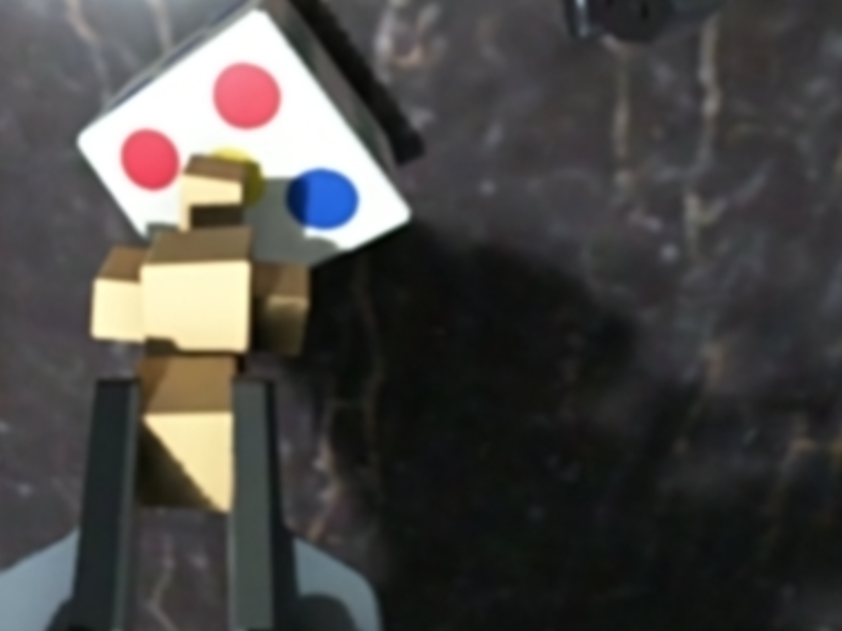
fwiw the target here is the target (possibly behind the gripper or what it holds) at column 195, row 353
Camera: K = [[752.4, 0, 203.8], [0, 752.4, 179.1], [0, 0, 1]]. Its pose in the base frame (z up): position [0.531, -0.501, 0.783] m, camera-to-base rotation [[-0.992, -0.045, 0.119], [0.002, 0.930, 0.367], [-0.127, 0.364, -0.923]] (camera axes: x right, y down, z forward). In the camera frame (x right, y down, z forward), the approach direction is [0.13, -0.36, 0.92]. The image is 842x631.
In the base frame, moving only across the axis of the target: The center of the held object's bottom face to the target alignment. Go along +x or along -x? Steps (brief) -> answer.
Move right ≈ -0.4 mm, along [-0.98, 0.20, 0.00]
Move to the far side ≈ -8.8 mm, along [0.20, 0.98, 0.00]
x: -0.4 × -0.98 + -8.8 × 0.2 = -1.4 mm
=> -x
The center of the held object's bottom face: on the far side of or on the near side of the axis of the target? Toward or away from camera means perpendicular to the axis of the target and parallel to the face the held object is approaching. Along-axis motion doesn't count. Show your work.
Leading end at [185, 402], target at [195, 353]
Gap along the axis ≈ 2.4 mm
Pushed straight on, it lands at [187, 394]
Its miss has a component of 41.1 px to the far side
Scale that way ≈ 4.68 px/mm
Offset = 41.1 / 4.68 = 8.8 mm
=> Far side
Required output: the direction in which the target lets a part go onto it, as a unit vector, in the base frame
[0.00, 0.00, -1.00]
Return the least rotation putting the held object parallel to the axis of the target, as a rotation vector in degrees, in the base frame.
[3, 7, 0]
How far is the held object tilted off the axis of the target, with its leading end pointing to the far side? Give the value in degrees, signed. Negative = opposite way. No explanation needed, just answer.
-1
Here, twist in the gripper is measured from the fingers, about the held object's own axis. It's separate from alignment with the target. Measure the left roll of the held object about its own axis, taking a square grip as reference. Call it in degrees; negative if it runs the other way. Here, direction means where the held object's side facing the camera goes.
3
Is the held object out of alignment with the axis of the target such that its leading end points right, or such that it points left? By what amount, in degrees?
7° left
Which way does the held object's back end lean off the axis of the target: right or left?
Right
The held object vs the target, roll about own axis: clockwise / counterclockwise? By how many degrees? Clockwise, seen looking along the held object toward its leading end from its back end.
2° counterclockwise
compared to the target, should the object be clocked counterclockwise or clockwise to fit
clockwise
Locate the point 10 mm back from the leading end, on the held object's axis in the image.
[183, 444]
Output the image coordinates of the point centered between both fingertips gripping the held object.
[186, 400]
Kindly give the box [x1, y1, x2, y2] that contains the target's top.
[141, 263, 248, 437]
